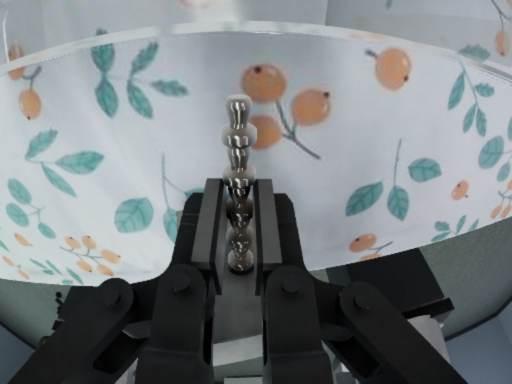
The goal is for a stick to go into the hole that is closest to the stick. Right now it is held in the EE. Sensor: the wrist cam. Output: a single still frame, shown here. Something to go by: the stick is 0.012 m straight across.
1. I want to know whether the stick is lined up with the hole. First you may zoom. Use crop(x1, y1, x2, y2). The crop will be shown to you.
crop(190, 190, 300, 300)
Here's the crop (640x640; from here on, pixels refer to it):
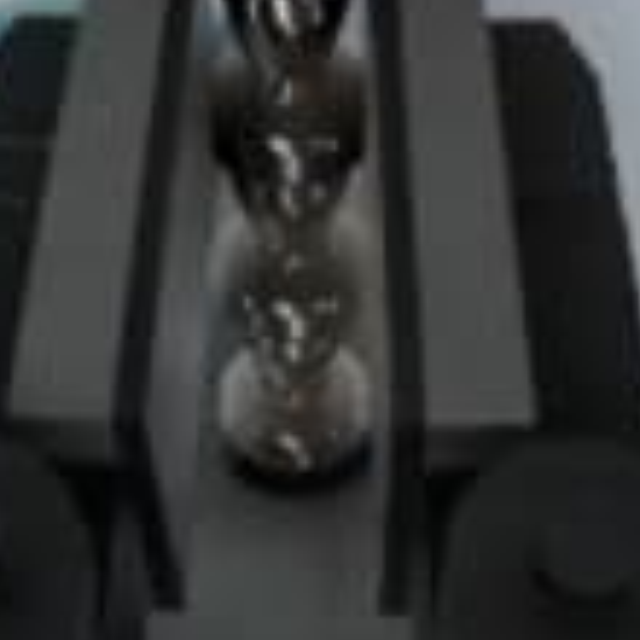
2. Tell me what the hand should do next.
Shift the stick 1.5 mm away from the viewer. Then slide it straight in.
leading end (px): [296, 422]
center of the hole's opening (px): [297, 430]
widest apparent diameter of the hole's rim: 170 px
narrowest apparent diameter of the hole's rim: 131 px
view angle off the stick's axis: 38 deg
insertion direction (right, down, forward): [-0.02, 0.81, 0.58]
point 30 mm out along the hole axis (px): [291, 171]
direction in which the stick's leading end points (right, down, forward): [-0.03, 0.81, 0.59]
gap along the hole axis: 3.1 mm
